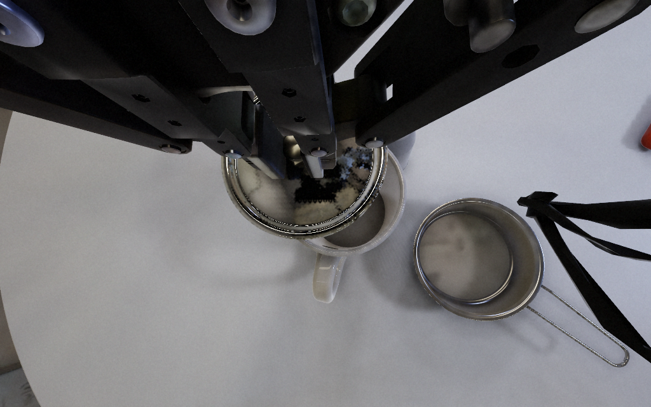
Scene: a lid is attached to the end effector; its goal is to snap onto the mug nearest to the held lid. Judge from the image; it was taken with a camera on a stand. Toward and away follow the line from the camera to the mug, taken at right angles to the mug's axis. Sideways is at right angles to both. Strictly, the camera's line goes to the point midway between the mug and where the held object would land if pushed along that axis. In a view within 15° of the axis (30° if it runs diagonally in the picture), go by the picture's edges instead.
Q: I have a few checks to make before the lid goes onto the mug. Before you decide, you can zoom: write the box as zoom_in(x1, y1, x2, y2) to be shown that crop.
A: zoom_in(150, 20, 450, 320)
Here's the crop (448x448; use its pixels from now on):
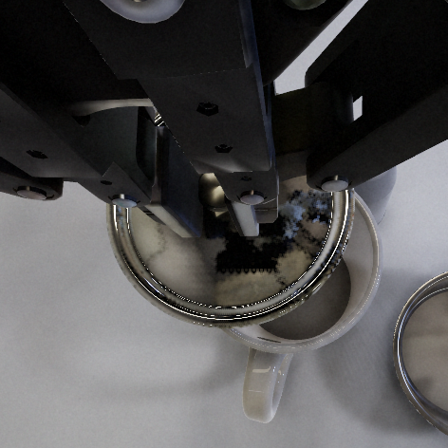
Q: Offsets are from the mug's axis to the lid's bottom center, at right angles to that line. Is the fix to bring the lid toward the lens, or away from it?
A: Toward the lens, 25.3 mm.
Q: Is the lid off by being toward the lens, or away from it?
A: Away from the lens, 25.3 mm.
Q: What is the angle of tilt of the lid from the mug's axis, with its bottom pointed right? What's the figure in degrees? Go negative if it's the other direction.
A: -2.2
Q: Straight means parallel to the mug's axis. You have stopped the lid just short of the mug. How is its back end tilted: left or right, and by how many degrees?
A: Right, 2.2°
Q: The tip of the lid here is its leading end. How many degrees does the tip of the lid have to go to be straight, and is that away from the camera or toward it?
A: 4.6°, toward the camera
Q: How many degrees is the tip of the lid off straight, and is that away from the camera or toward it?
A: 4.6°, away from the camera
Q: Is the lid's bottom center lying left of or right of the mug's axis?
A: Left
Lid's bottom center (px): (228, 203)
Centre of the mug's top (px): (282, 254)
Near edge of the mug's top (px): (333, 341)
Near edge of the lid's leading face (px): (280, 297)
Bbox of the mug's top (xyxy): [190, 164, 383, 352]
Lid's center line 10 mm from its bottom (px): (223, 194)
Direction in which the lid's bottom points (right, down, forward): [0.08, 0.12, 0.99]
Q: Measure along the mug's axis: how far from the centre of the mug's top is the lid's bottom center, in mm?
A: Hard to tell when looking along the axis: probably 8 to 23 mm. A side view would help.
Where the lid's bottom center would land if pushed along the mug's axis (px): (237, 216)
